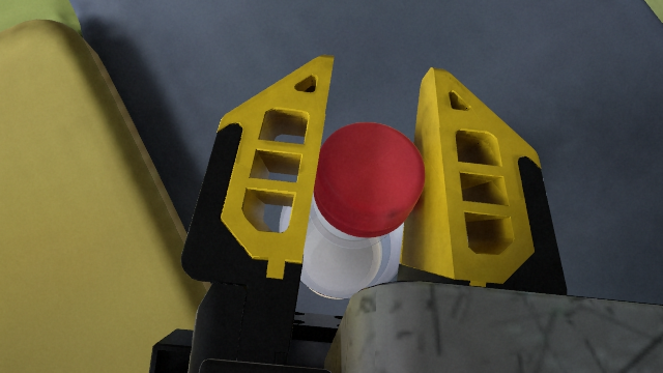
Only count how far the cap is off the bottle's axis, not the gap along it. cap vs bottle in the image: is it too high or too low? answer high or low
low
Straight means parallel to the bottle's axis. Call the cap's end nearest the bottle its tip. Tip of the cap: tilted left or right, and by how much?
Left by 5°
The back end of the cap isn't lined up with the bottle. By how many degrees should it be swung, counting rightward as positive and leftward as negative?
-5°
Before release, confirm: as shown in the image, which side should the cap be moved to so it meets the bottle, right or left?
Left
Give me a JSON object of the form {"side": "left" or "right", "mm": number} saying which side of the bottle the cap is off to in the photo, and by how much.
{"side": "right", "mm": 1.6}
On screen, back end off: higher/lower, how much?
Higher, 15°
